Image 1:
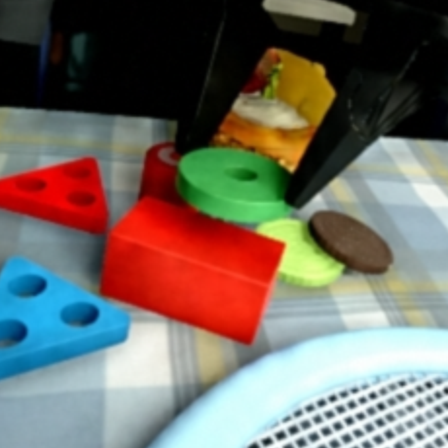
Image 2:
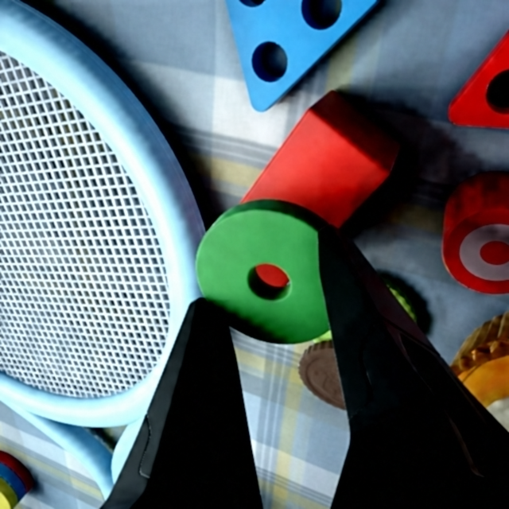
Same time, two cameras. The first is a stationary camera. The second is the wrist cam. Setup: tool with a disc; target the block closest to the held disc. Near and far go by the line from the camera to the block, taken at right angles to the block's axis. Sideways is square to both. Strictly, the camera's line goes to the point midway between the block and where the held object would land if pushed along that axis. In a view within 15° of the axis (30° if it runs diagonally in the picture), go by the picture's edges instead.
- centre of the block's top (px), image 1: (202, 236)
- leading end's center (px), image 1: (236, 192)
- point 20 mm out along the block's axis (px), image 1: (213, 190)
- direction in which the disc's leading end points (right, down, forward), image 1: [-0.25, 0.91, 0.33]
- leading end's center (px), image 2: (276, 268)
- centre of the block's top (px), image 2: (290, 212)
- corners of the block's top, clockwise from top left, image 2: (308, 105), (392, 173), (276, 297), (209, 243)
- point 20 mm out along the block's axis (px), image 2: (269, 241)
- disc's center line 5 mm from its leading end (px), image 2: (271, 277)
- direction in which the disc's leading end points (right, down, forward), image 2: [0.29, -0.49, 0.82]
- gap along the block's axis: 18.3 mm
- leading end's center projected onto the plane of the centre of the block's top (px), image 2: (294, 240)
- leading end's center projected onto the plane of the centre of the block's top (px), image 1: (226, 233)

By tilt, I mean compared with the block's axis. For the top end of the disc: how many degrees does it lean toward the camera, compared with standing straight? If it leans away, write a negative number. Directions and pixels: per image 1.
-4°

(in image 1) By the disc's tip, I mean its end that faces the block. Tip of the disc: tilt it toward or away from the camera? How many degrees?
Away, 4°

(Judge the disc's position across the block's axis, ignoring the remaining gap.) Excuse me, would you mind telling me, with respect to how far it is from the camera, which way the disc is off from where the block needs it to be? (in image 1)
Too far from the camera

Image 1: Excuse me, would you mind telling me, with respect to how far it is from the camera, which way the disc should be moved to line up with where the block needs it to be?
Nearer the camera
